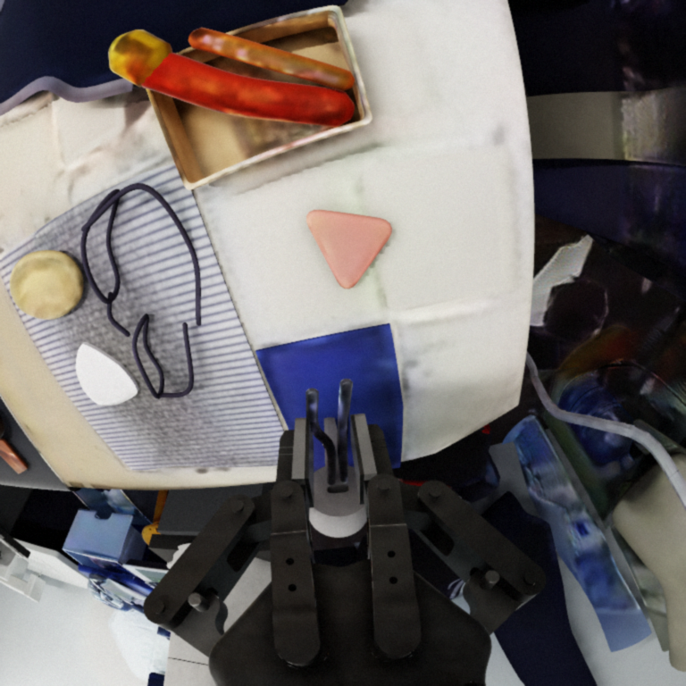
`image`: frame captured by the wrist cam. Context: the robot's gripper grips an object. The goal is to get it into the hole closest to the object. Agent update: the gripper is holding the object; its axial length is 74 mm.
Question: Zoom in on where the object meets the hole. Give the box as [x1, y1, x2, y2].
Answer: [300, 430, 400, 530]
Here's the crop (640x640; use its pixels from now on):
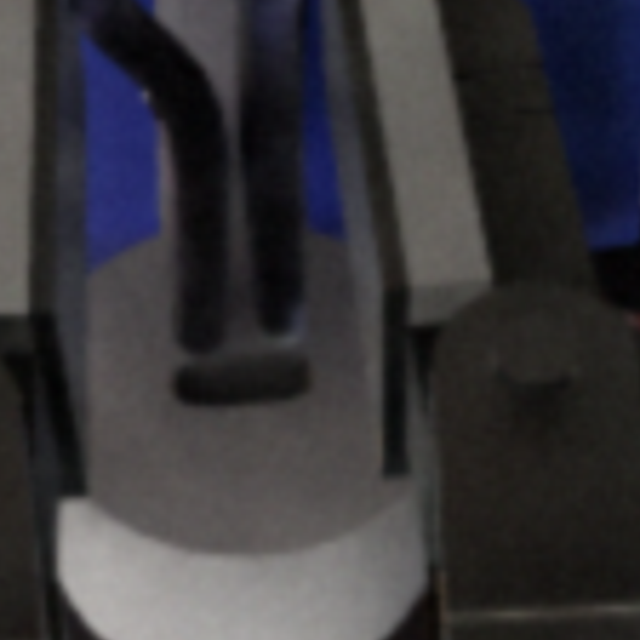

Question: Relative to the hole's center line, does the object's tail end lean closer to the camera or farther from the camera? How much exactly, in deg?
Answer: 0 deg

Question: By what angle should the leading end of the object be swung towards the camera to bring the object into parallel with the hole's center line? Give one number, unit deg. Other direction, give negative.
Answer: 0

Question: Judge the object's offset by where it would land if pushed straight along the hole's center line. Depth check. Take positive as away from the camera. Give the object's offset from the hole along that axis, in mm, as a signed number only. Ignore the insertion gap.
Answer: +3.1

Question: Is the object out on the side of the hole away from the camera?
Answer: Yes

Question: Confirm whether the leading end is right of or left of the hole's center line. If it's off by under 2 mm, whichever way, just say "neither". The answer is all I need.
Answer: neither

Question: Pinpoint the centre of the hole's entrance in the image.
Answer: (243, 380)

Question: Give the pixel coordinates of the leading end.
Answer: (241, 340)

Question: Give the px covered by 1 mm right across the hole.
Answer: 11.4

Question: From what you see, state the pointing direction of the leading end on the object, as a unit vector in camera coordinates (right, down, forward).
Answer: [0.00, 0.85, 0.53]

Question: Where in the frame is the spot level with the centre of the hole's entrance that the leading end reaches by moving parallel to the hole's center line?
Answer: (241, 352)
